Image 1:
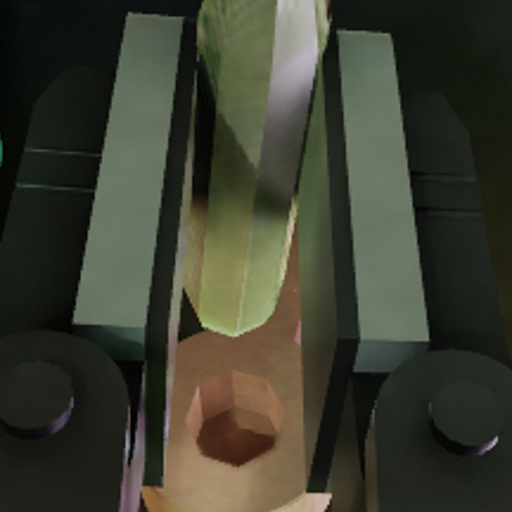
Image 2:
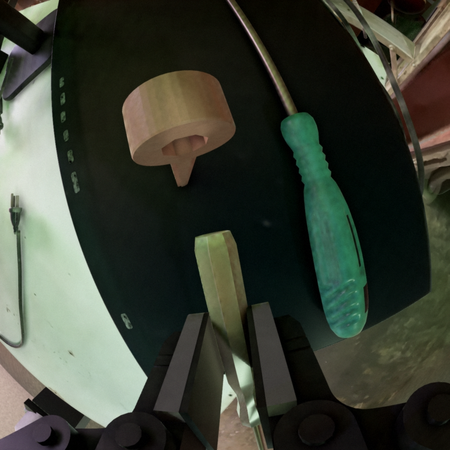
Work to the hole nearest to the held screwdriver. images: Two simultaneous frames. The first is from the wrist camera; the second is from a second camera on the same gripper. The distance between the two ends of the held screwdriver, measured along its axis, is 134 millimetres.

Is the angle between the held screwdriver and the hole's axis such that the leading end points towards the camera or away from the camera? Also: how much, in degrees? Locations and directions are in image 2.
1 degree away
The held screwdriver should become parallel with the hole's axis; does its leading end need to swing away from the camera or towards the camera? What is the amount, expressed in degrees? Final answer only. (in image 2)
1 degree towards
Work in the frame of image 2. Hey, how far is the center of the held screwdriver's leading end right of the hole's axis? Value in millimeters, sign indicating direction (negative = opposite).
0
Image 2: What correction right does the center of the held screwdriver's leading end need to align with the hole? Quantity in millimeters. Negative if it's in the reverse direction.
0
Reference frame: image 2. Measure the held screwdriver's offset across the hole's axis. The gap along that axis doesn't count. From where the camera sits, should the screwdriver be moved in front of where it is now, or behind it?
in front
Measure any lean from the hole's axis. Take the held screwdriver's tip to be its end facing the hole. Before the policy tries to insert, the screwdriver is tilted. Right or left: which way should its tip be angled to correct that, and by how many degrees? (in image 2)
Left, 6 degrees
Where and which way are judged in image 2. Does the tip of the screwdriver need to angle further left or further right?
Further left
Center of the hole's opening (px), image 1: (234, 417)
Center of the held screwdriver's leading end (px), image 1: (231, 296)
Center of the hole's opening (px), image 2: (184, 146)
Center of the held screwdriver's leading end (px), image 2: (212, 233)
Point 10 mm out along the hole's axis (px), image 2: (195, 181)
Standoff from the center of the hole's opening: 24 mm
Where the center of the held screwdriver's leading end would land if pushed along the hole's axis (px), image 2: (186, 149)
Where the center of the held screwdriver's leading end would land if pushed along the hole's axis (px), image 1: (238, 392)
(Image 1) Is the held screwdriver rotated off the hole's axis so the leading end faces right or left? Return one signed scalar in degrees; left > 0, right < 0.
5
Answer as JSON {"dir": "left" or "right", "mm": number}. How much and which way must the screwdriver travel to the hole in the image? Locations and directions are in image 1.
{"dir": "left", "mm": 1}
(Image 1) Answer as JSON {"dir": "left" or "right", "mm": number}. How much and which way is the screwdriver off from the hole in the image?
{"dir": "right", "mm": 1}
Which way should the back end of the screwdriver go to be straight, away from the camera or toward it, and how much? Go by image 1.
Away from the camera, 2 degrees.
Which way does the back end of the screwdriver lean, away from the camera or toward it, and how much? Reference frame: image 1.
Toward the camera, 2 degrees.
